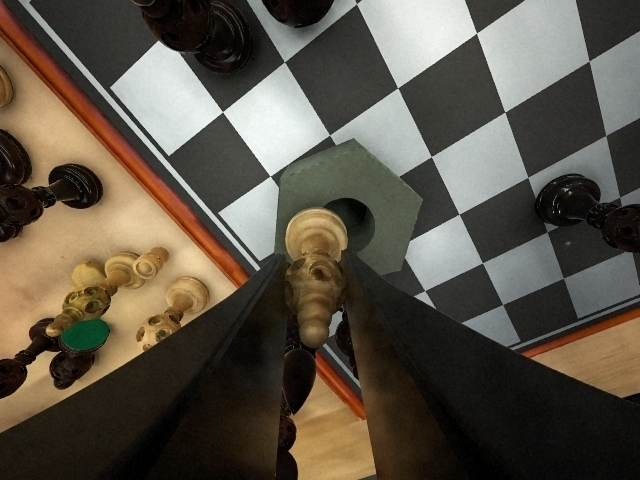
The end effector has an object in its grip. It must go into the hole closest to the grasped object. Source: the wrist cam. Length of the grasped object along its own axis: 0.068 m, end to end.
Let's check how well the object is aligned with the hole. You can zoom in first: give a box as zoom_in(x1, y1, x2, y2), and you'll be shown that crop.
zoom_in(180, 140, 410, 370)
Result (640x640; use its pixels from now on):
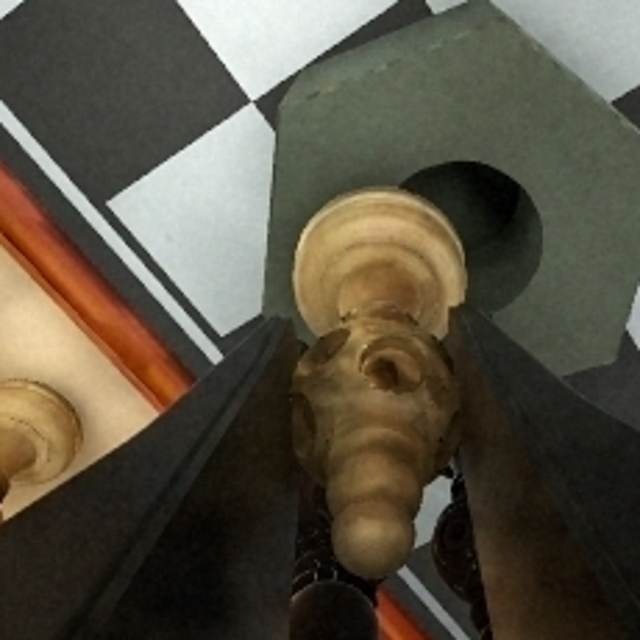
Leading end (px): (381, 264)
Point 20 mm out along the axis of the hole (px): (466, 297)
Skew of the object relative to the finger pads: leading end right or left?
Right
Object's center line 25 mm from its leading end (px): (378, 338)
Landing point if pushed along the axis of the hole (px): (382, 253)
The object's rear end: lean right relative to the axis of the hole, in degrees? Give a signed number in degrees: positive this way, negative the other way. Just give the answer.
1
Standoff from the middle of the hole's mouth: 4.5 mm
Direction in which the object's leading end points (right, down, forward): [0.01, -0.43, 0.90]
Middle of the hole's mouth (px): (458, 244)
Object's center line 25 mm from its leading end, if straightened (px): (376, 339)
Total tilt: 1°
